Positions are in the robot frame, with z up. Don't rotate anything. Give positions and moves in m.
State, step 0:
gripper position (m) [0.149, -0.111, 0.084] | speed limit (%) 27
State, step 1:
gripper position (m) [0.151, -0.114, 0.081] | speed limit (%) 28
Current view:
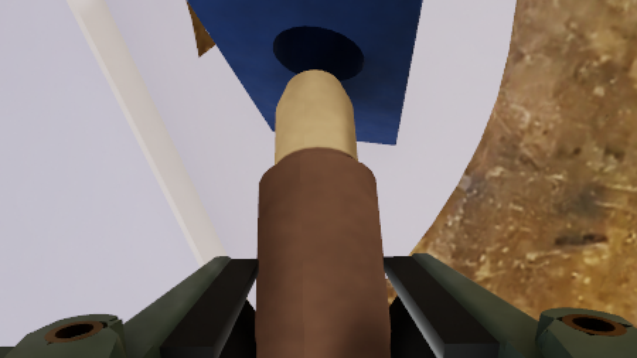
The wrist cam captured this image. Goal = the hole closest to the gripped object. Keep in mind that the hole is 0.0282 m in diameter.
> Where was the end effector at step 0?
[0.149, -0.111, 0.084]

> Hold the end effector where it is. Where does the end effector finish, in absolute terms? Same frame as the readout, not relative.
[0.151, -0.114, 0.081]

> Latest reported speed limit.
28%
